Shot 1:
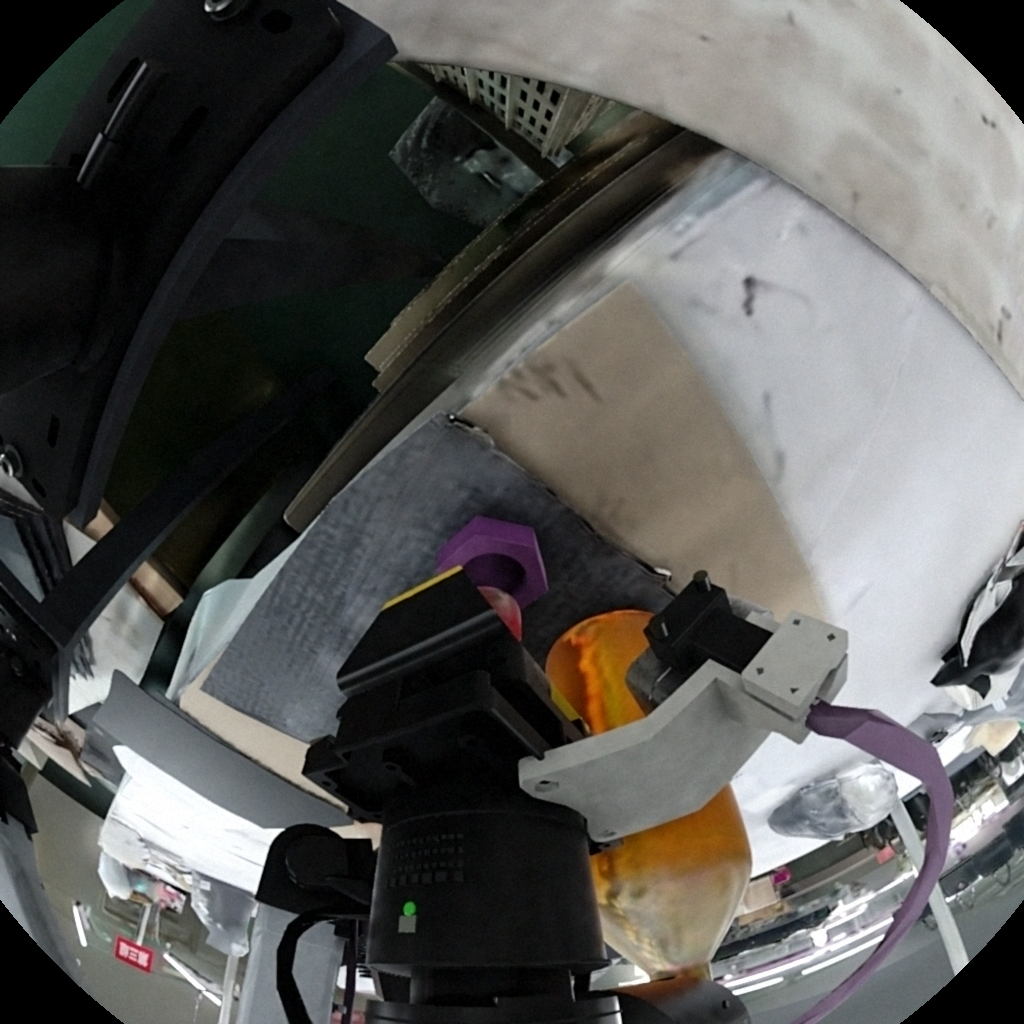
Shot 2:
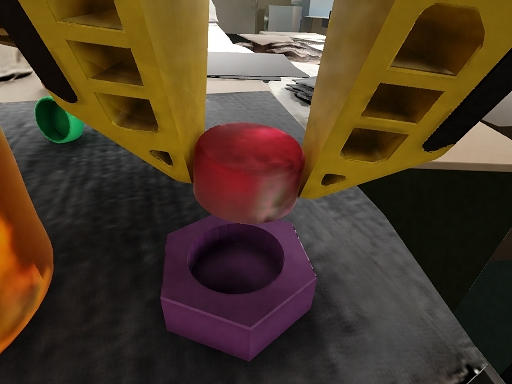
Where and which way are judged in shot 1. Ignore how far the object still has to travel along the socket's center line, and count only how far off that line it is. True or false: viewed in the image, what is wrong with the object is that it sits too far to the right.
False

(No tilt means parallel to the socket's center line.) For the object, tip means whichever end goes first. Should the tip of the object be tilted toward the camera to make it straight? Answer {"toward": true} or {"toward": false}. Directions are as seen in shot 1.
{"toward": true}

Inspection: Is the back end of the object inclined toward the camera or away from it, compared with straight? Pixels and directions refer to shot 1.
The back end is inclined 5.9° toward the camera.
